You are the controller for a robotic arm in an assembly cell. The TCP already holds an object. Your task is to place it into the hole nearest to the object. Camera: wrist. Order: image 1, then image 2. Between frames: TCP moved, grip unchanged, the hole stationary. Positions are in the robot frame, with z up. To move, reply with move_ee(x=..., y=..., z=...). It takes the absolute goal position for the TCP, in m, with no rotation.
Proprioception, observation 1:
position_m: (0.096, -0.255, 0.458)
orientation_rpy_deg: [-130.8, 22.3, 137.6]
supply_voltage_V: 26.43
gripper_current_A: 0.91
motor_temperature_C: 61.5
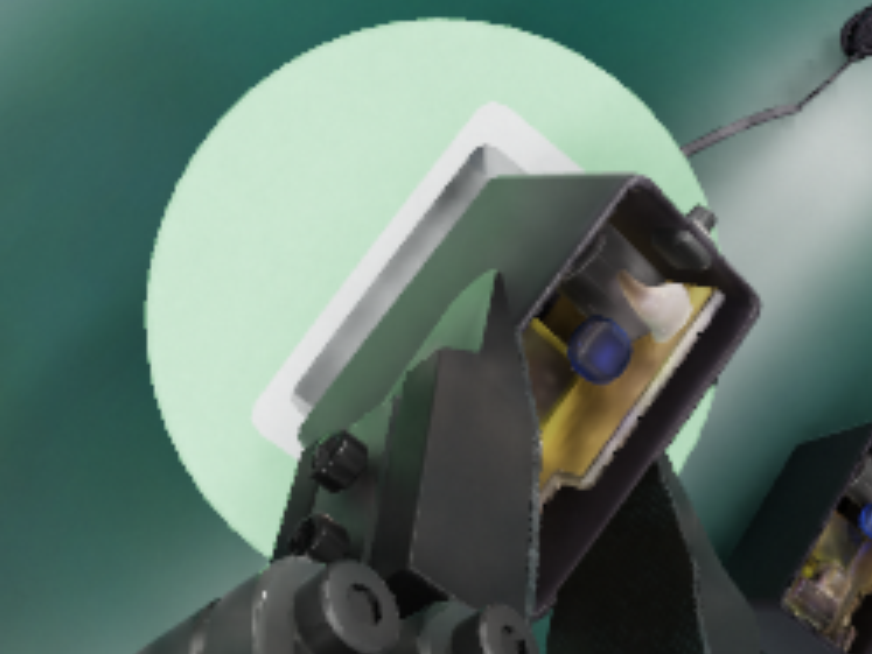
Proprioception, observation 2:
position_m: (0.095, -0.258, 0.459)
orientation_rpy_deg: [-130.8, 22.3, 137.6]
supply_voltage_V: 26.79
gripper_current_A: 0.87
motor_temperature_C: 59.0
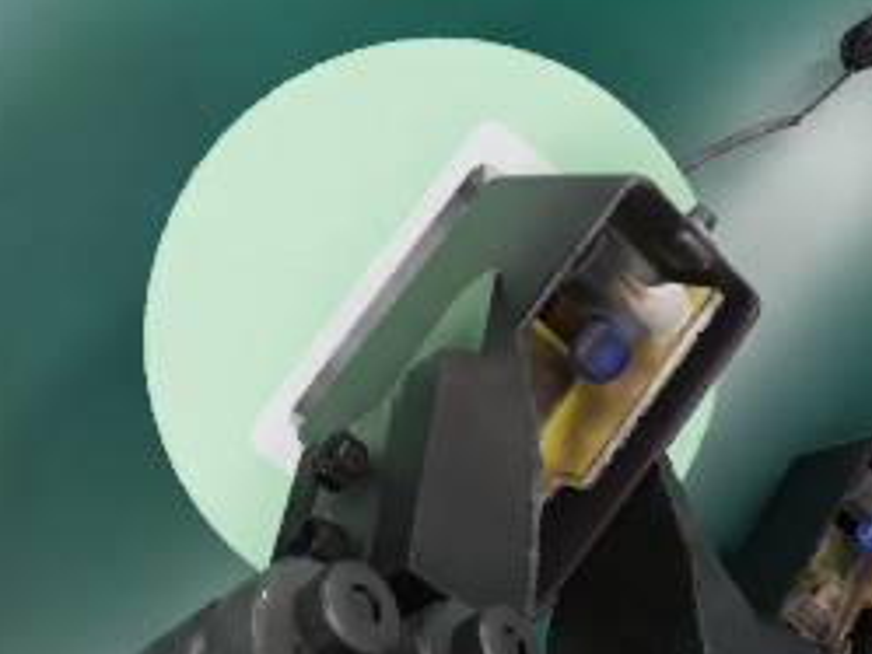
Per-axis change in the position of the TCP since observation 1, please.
(-0.001, -0.003, 0.001)
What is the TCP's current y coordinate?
-0.258 m
